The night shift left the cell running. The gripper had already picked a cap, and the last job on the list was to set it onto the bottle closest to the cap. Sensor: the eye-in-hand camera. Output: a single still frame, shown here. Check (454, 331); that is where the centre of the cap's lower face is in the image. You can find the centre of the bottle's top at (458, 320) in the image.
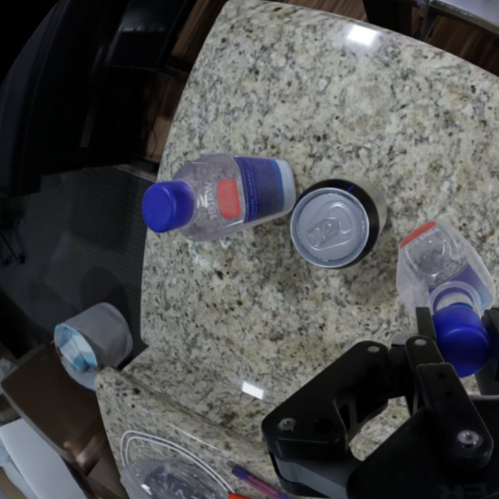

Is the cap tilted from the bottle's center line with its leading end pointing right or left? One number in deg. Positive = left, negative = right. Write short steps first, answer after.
Leading end at (454, 331)
20 mm back along its center line: (460, 351)
If it were straight, that would be at (459, 349)
The difference has a component of 0.5 px right
At about 2.11 px/mm, that's 0.5 / 2.11 = 0.2 mm
Its rear end leans asin(0.2 / 20) = 1° that way, so its leading end points left
So: 1
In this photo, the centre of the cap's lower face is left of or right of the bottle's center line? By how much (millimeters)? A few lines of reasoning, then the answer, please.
Leading end at (454, 331), bottle at (458, 320)
Gap along the axis ≈ 5.9 mm
Pushed straight on, it lands at (452, 326)
Its miss has a component of 7.5 px left
Scale that way ≈ 1.84 px/mm
Offset = 7.5 / 1.84 = 4.1 mm
So: 4.1 mm left
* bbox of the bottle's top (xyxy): [435, 299, 481, 341]
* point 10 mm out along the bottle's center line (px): (461, 329)
